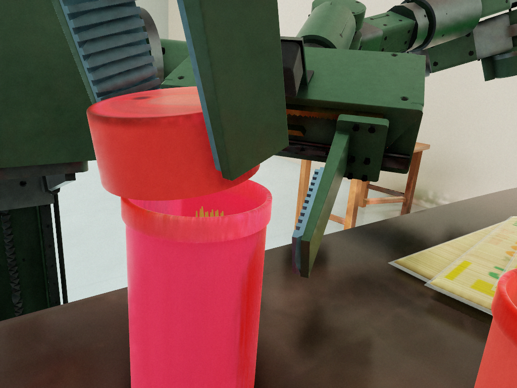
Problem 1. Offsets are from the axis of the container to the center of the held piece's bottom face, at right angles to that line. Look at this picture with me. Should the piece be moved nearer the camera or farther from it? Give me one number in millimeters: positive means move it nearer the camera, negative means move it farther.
+6.3 mm

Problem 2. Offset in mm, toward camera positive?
-6.3 mm

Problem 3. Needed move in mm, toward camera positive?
6.3 mm

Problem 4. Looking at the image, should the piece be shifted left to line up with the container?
No

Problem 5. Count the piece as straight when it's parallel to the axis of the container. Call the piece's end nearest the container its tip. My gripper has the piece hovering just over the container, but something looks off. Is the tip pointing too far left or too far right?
Too far right.

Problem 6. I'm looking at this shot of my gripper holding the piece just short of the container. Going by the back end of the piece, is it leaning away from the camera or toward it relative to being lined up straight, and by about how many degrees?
Toward the camera, 5°

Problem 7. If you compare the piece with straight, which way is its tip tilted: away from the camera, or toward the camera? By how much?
Away from the camera, 5 degrees
